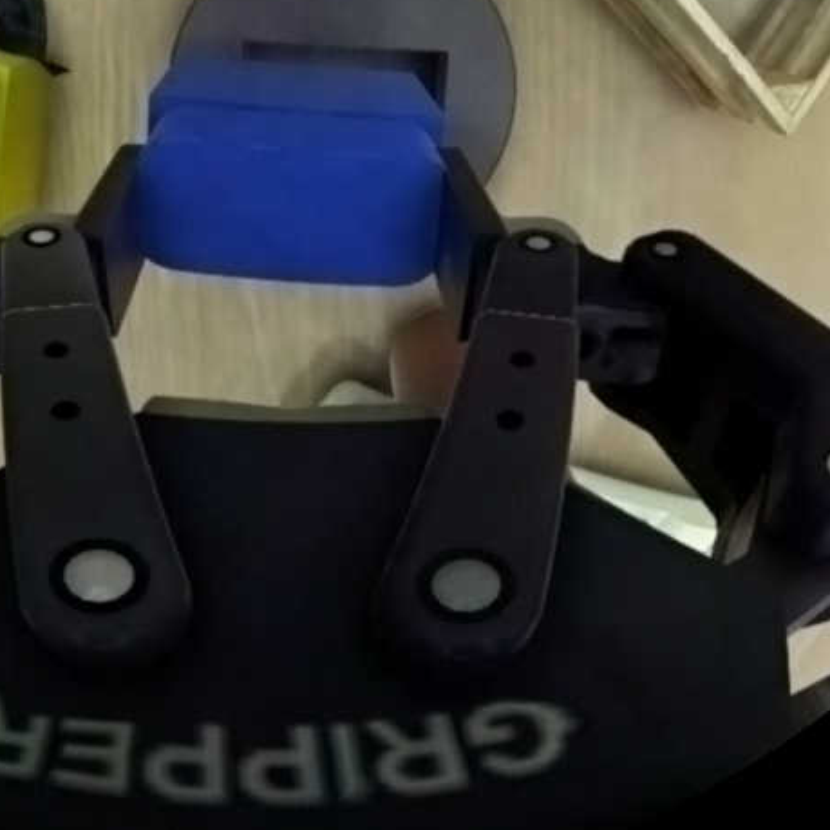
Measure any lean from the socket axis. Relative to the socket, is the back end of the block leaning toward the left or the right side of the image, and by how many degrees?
Toward the right side, 4 degrees
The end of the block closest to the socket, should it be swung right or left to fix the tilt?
It should be swung right.
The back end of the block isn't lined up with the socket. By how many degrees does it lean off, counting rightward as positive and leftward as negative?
+4°
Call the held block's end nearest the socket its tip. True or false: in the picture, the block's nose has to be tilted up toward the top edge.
False
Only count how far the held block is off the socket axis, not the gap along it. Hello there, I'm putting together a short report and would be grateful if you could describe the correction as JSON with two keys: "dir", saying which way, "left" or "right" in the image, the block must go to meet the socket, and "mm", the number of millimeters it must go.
{"dir": "right", "mm": 14.0}
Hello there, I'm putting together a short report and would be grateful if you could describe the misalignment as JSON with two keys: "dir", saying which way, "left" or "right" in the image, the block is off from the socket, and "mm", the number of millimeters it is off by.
{"dir": "left", "mm": 14.0}
